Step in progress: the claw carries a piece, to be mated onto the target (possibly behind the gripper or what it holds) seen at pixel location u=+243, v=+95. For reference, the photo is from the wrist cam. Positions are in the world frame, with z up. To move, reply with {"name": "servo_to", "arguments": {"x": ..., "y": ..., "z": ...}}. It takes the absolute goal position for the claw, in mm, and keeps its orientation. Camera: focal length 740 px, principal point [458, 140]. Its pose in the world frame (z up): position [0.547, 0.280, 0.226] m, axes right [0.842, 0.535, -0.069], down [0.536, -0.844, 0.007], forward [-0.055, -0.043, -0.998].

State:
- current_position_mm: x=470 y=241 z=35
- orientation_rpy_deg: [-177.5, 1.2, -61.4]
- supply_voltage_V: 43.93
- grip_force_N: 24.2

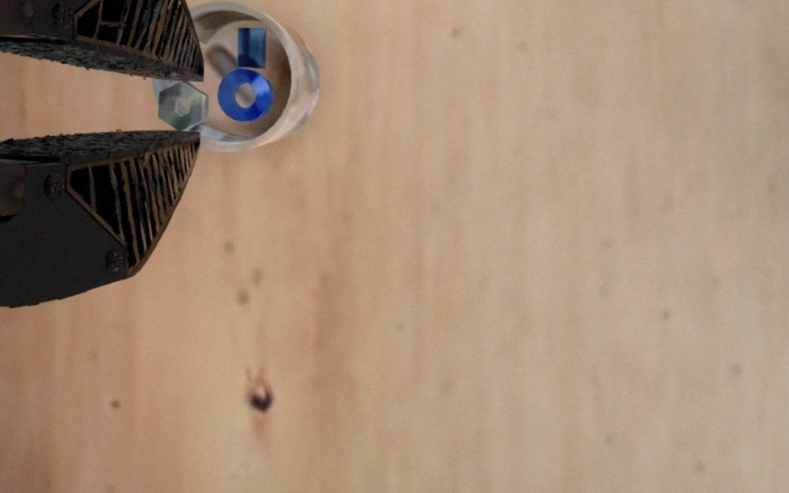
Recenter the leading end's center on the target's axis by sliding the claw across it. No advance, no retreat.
{"name": "servo_to", "arguments": {"x": 472, "y": 248, "z": 35}}

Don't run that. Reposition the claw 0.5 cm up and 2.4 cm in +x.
{"name": "servo_to", "arguments": {"x": 494, "y": 241, "z": 40}}

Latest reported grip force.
24.2 N
